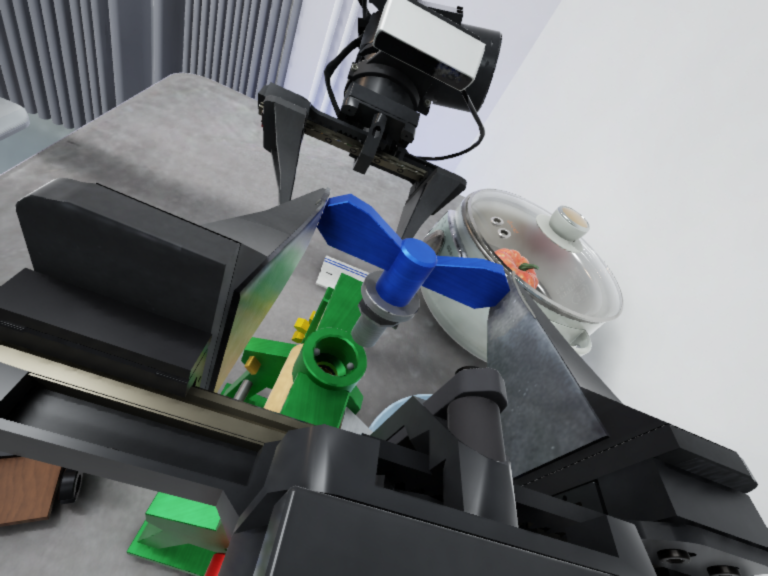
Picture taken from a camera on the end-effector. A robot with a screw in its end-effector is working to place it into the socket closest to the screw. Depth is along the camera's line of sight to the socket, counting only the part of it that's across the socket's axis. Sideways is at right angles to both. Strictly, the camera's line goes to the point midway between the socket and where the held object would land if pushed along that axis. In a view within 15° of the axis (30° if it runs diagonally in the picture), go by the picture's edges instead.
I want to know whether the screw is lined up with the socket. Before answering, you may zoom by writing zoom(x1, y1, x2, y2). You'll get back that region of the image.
zoom(300, 250, 430, 380)
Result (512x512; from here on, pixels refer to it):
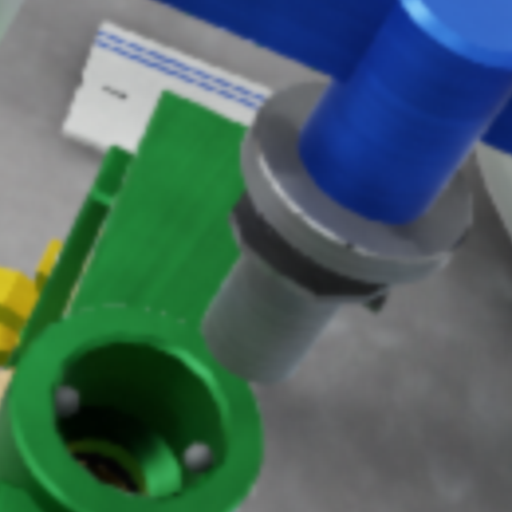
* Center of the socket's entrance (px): (142, 412)
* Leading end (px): (246, 347)
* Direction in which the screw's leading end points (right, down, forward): [-0.42, 0.67, 0.61]
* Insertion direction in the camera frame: [-0.41, 0.64, 0.66]
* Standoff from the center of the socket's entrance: 11 mm
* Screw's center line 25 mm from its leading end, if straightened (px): (338, 210)
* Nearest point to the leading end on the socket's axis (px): (174, 360)
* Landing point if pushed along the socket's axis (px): (212, 398)
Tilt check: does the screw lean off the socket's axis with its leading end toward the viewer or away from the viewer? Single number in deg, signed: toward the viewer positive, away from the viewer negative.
4
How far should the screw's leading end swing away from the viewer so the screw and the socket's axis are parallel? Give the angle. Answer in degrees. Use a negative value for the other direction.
4
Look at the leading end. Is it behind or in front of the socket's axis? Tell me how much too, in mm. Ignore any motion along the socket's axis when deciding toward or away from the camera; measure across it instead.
7 mm behind
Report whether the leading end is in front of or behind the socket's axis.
Behind
